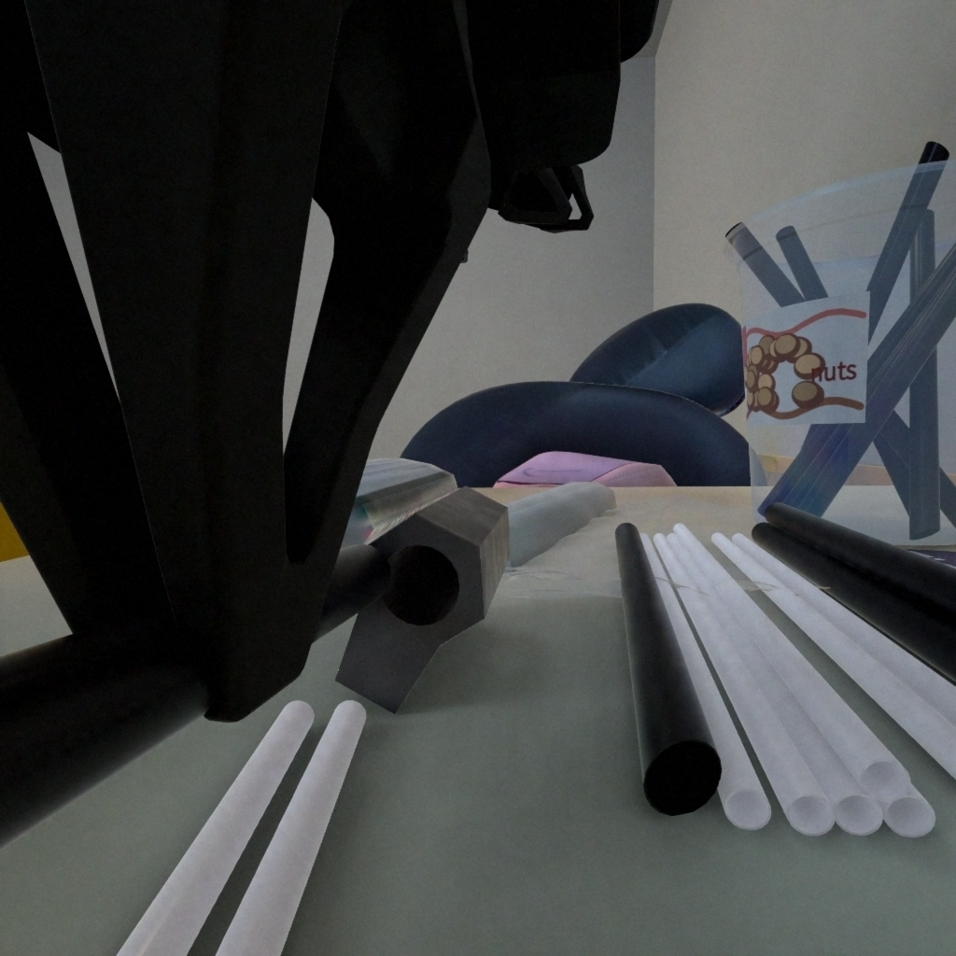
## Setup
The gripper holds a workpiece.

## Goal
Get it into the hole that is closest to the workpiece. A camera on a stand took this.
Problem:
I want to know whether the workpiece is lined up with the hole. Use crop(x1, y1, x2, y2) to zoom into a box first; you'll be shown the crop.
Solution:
crop(230, 430, 510, 710)
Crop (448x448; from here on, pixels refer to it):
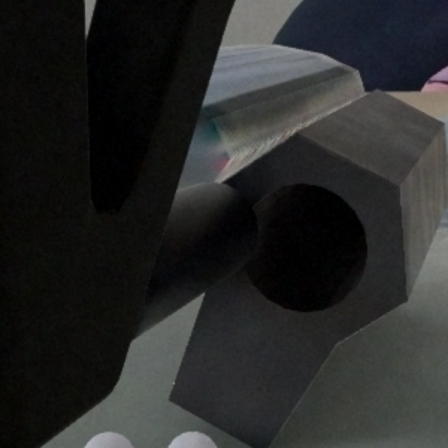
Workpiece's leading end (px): [211, 229]
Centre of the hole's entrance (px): [303, 248]
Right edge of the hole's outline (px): [367, 251]
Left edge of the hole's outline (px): [239, 245]
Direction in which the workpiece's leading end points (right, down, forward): [0.14, 0.01, 0.99]
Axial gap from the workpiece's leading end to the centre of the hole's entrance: 3 mm
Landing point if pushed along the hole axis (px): [220, 223]

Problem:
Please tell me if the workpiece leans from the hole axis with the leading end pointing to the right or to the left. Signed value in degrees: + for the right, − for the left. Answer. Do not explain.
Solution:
0

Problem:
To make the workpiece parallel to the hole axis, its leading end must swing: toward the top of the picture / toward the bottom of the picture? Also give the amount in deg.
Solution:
Up, 5°

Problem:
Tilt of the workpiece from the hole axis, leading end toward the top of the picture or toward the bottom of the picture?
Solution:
Down

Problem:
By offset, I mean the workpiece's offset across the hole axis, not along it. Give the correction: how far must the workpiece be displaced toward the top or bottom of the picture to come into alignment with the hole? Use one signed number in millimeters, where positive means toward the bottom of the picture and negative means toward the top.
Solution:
+3 mm

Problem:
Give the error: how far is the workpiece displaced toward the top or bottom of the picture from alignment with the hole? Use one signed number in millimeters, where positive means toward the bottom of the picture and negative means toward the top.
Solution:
-3 mm
